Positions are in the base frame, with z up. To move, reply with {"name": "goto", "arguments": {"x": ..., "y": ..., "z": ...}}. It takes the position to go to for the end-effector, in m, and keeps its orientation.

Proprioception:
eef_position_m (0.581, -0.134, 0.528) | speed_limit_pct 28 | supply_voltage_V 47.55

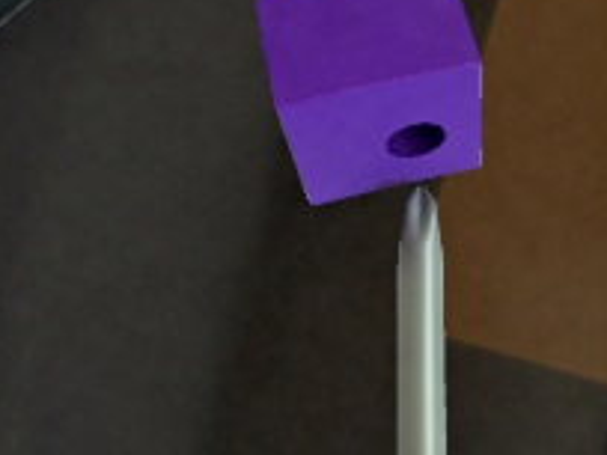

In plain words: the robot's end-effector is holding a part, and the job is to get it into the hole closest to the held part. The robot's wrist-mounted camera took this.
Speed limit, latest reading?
28%
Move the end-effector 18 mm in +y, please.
{"name": "goto", "arguments": {"x": 0.581, "y": -0.116, "z": 0.528}}
